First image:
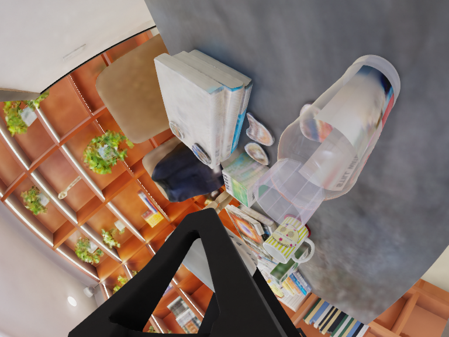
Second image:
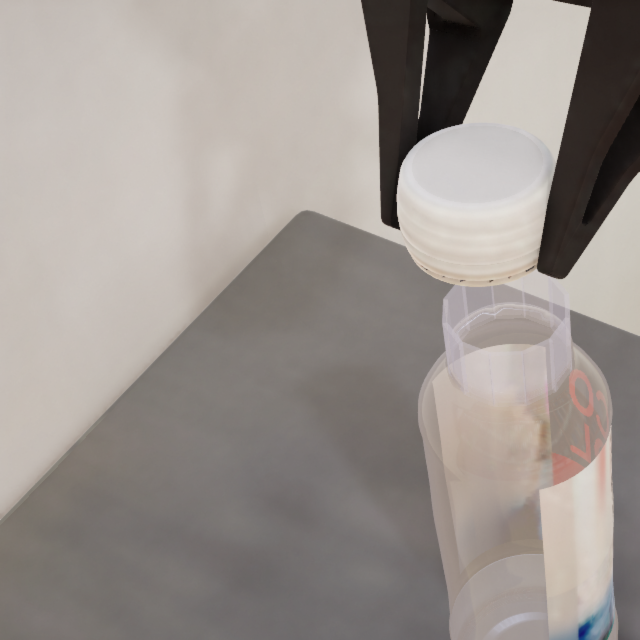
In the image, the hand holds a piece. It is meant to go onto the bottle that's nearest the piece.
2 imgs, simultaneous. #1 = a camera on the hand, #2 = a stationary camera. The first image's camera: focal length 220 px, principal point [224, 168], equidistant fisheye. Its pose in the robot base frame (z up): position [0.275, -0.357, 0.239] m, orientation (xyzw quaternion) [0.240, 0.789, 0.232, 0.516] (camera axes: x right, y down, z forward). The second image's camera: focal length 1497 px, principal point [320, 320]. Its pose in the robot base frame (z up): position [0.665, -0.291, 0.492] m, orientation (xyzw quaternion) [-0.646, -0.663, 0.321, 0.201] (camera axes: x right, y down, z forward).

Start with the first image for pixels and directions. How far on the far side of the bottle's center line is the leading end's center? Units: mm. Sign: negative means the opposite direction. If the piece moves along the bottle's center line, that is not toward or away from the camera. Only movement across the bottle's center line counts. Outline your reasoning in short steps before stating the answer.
The first image: leading end at [229, 241], bottle at [277, 207]
The second image: leading end at [481, 239], bottle at [505, 308]
Let g be the gap along the axis, d the offset away from the first image's camera, and s the offset to the right in the first image
s ≈ -6.0 mm
In the first image it looks 29.3 mm out along the axis: 0.92 g + 0.4 d + 0.01 s = 29.3
In the second image it looks 18.4 mm out along the axis: 0.69 g - 0.68 d + 0.25 s = 18.4
Solving: g = 31.0 mm, d = 2.2 mm
Final answer: 2.2
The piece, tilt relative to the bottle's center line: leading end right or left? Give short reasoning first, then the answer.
Leading end at [229, 241]
20 mm back along its center line: [202, 269]
If it were straight, that would be at [201, 268]
The difference has a component of 2.4 px right
At about 2.0 px/mm, that's 2.4 / 2.0 = 1.2 mm
Its rear end leans asin(1.2 / 20) = 3° that way, so its leading end points left
Final answer: Left
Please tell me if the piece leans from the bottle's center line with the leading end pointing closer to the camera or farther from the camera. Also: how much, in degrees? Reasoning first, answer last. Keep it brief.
If it were straight, the piece would be seen about 81° from end-on
It's seen about 77° from end-on
Its rear end leans 81 - 77 = 4° closer to the camera, so its leading end points farther from the camera
Final answer: 4 deg farther
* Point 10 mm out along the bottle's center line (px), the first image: [265, 220]
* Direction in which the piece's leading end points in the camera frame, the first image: [0.65, -0.62, 0.43]
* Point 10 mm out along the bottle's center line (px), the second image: [503, 283]
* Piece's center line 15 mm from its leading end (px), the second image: [478, 193]
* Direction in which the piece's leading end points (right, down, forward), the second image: [0.11, 0.74, 0.66]
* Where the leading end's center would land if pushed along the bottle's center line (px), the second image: [489, 321]
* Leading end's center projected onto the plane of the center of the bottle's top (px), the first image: [268, 201]
